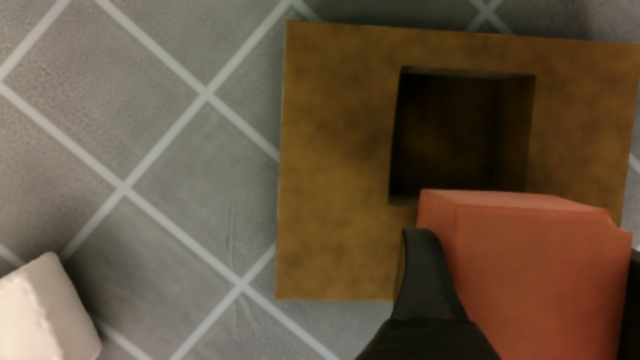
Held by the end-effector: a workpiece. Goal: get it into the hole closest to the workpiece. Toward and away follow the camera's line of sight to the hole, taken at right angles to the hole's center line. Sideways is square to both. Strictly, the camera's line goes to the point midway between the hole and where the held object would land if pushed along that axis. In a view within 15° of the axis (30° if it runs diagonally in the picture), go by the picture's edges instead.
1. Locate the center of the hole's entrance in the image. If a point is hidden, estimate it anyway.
(461, 140)
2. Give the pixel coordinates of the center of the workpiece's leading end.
(479, 256)
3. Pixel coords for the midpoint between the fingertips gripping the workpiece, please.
(496, 262)
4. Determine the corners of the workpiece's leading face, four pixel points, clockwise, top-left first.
(417, 186), (553, 194), (540, 324), (407, 316)
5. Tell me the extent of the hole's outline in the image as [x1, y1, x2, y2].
[387, 65, 536, 210]
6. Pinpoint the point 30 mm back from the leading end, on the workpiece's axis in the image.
(524, 290)
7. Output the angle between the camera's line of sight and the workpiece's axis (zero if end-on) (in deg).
22°
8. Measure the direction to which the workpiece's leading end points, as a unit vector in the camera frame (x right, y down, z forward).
[0.00, -0.09, 1.00]
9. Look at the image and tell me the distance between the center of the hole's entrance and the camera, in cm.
14.4 cm
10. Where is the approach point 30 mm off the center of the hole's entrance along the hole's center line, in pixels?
(513, 147)
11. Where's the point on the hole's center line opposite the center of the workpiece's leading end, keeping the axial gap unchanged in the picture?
(471, 141)
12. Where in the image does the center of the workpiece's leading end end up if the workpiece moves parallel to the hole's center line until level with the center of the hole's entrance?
(469, 249)
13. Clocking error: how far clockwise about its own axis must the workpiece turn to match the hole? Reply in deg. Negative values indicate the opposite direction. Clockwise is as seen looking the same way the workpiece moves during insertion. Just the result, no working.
-1
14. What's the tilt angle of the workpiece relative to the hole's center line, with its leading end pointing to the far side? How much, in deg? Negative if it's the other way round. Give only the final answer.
6
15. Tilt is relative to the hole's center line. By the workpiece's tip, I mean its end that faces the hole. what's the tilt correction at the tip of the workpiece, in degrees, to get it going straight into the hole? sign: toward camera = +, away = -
+6°
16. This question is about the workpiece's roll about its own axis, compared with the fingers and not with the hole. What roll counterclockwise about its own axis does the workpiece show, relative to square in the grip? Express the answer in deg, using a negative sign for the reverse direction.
0
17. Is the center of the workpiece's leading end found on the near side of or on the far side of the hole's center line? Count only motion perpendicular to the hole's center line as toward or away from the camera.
far side
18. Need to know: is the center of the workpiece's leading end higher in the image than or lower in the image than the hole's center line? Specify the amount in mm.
lower, 27 mm
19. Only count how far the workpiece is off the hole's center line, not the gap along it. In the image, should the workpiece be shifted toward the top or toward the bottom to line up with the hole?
Toward the top
